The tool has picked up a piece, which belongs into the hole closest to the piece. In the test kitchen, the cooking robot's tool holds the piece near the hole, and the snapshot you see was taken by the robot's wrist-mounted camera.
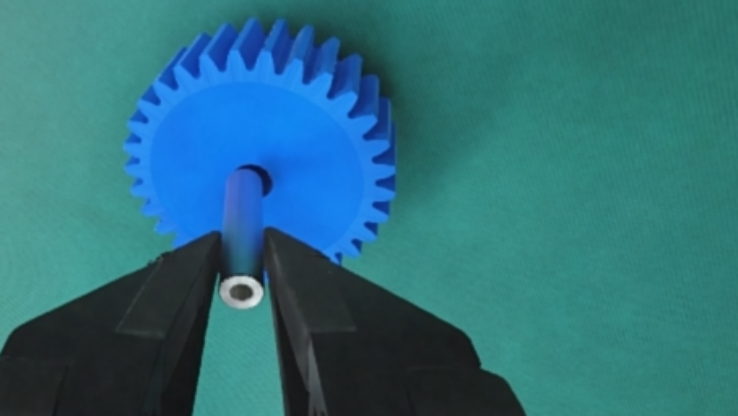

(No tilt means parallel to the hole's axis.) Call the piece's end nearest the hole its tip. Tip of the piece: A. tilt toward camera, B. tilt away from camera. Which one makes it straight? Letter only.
A

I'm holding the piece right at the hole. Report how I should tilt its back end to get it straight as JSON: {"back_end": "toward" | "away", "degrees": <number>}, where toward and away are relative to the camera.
{"back_end": "away", "degrees": 6}

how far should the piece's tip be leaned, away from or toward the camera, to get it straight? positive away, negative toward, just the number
-6°

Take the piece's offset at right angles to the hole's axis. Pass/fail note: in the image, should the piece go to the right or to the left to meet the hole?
To the right

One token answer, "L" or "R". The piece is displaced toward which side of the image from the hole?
L

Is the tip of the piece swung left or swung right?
It's swung left.

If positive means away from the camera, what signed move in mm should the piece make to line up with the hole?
+5 mm

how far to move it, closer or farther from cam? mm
farther, 5 mm

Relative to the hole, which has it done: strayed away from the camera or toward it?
toward
